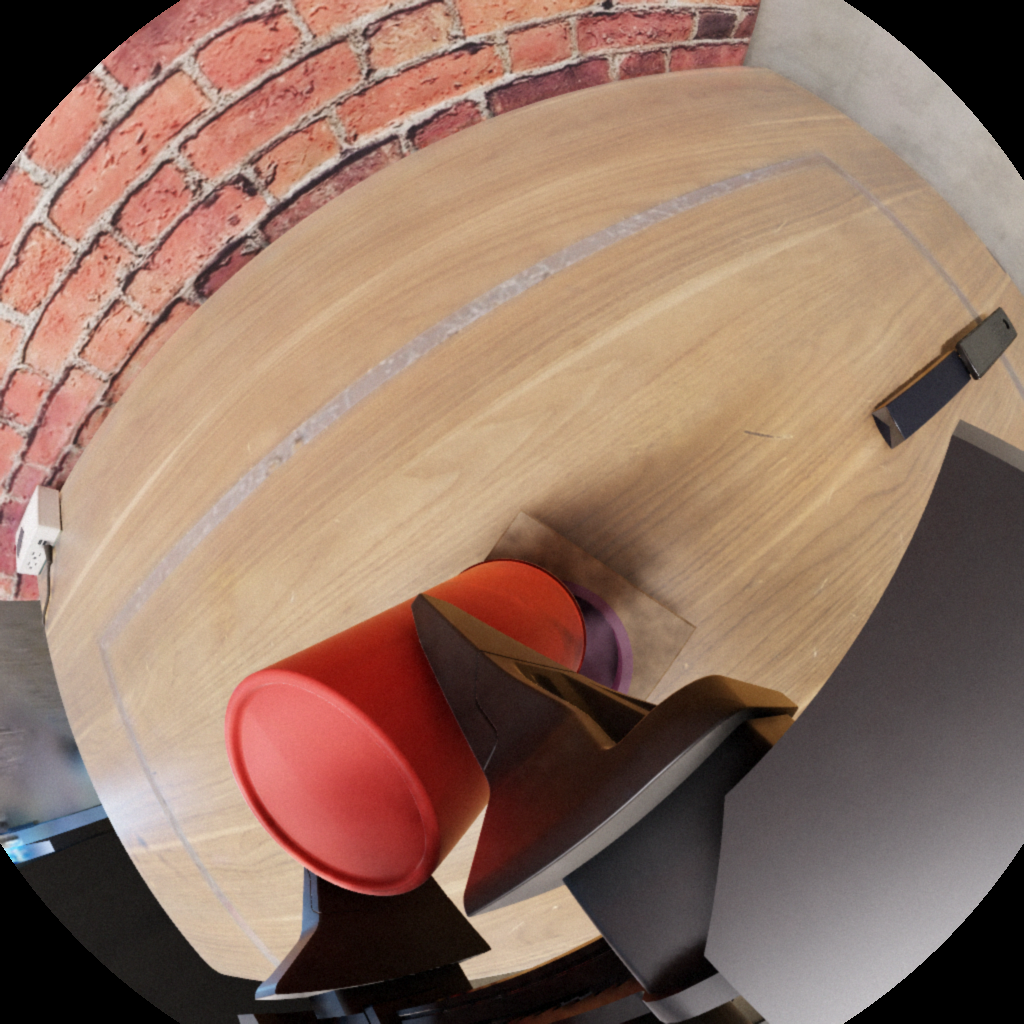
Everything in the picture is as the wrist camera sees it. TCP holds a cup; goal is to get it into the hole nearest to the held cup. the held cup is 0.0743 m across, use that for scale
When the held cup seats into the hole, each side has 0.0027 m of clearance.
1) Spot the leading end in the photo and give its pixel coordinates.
(507, 636)
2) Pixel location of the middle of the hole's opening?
(542, 667)
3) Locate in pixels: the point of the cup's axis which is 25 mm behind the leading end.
(491, 651)
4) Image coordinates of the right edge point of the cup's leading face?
(586, 639)
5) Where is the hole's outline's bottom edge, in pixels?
(541, 739)
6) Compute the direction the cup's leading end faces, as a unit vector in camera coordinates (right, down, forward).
[0.25, 0.05, 0.97]
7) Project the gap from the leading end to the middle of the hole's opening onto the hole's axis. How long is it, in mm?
Can't tell exactly when looking along the axis: probably 12 to 35 mm. A look from the side would help.
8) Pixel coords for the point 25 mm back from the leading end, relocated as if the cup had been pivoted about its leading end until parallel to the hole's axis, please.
(497, 644)
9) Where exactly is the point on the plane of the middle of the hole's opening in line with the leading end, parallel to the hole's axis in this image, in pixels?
(511, 633)
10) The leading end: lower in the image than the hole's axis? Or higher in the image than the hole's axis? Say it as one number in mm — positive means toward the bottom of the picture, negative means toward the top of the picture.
-17.3
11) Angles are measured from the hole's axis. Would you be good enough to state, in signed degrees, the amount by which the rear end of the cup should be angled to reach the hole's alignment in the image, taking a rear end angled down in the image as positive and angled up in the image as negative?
-6.5°
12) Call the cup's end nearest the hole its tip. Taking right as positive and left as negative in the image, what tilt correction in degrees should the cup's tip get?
-6.0°
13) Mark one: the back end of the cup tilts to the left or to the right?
left
